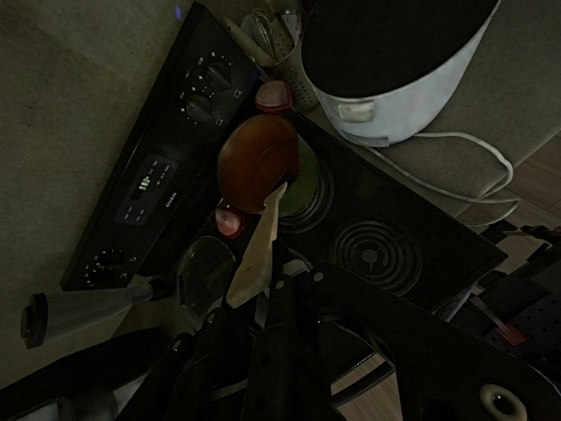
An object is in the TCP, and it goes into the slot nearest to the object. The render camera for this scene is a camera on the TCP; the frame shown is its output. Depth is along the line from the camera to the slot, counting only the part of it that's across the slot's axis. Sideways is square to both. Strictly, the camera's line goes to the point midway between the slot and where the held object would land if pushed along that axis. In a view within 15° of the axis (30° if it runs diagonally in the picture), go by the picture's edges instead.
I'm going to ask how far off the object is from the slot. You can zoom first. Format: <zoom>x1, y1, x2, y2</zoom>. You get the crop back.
<zoom>230, 160, 340, 270</zoom>
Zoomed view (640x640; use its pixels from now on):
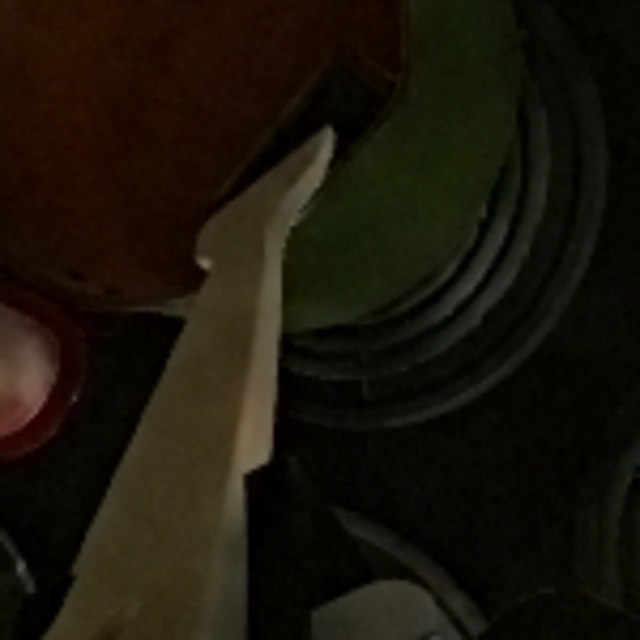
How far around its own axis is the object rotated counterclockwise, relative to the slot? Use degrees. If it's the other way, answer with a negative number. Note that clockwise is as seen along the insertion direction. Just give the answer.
-13
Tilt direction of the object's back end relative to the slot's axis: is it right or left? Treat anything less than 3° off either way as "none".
none
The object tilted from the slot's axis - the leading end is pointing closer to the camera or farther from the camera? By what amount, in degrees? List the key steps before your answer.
If it were straight, the object would be seen about 20° from end-on
It's seen about 10° from end-on
Its back end leans 20 - 10 = 10° closer to the camera, so its leading end points farther from the camera
Answer: Farther, 10°
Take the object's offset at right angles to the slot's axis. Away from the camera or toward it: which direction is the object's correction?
Away from the camera.
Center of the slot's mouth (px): [282, 144]
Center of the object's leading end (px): [270, 173]
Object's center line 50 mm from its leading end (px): [262, 201]
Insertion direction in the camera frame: [0.11, -0.43, 0.90]
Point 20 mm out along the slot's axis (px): [276, 160]
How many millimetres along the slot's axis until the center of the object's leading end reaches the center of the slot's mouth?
Hard to tell from this far: probably 10 to 54 mm. A closer look would help.
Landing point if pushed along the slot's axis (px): [286, 134]
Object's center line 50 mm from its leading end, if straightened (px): [250, 225]
